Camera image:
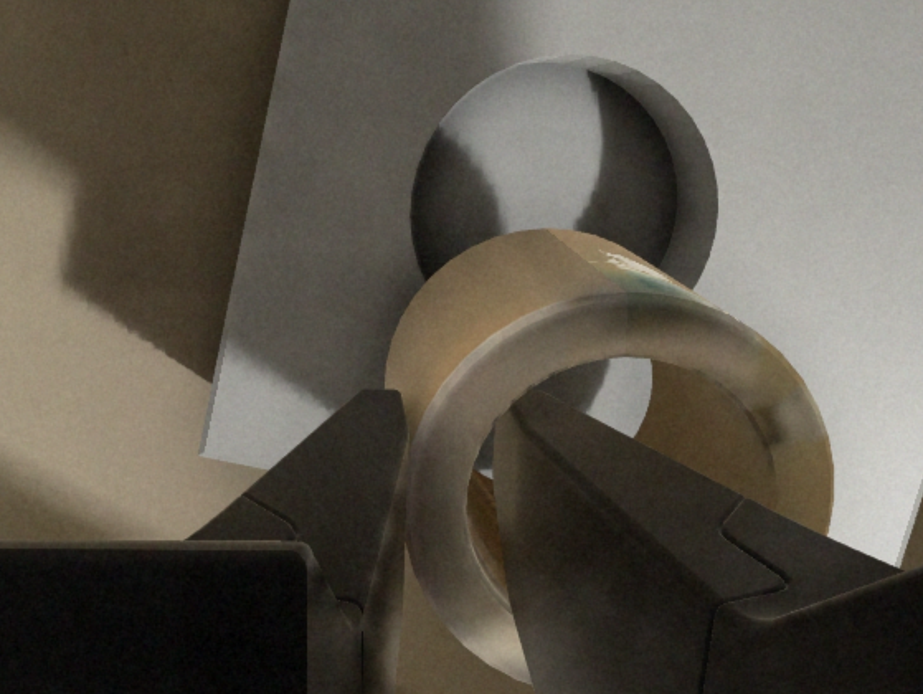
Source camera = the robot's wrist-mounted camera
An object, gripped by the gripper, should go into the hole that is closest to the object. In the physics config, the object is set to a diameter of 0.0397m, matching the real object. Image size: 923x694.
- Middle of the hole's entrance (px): (564, 213)
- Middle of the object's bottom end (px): (541, 384)
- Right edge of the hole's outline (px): (718, 213)
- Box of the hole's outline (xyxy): [411, 55, 717, 363]
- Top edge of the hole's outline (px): (569, 54)
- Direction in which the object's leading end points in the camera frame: [0.00, -0.23, 0.97]
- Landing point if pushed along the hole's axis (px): (525, 365)
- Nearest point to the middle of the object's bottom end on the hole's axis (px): (584, 220)
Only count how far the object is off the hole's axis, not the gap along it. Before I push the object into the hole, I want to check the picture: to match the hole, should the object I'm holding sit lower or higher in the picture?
higher
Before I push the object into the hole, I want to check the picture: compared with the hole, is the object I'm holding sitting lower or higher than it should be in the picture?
lower
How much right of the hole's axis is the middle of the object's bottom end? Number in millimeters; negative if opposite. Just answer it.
-4.6
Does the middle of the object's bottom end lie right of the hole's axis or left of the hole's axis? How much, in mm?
Left, 4.6 mm
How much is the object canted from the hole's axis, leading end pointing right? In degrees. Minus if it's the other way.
0.7
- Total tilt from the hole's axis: 3.2°
